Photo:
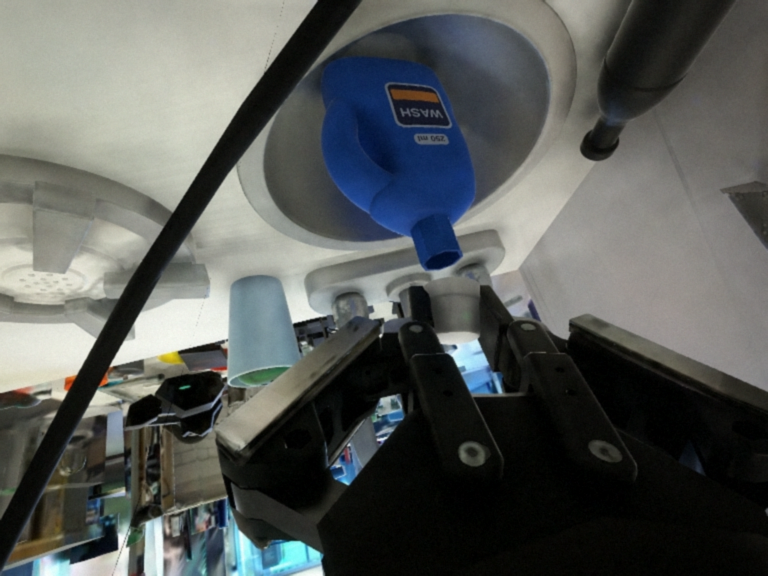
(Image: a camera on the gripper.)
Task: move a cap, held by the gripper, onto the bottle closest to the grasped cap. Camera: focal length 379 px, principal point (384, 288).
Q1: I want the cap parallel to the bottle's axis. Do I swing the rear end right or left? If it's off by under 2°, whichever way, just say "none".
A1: right
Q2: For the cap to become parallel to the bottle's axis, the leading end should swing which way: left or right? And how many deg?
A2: left, 14°
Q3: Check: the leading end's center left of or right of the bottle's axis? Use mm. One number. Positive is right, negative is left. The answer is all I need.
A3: -0.6
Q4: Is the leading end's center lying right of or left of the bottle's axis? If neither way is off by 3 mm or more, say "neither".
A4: neither
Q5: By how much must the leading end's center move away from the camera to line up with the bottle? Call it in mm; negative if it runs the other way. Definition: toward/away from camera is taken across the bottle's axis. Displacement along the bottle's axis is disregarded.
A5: 0.5
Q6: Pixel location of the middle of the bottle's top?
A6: (442, 260)
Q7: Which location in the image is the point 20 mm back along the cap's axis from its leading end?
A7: (453, 331)
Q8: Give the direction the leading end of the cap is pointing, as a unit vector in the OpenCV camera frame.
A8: [0.00, -0.92, 0.39]
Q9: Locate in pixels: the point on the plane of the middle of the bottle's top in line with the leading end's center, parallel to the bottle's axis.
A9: (440, 260)
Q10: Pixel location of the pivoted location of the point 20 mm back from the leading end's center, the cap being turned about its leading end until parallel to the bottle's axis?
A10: (465, 330)
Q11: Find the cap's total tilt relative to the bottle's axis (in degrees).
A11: 14°
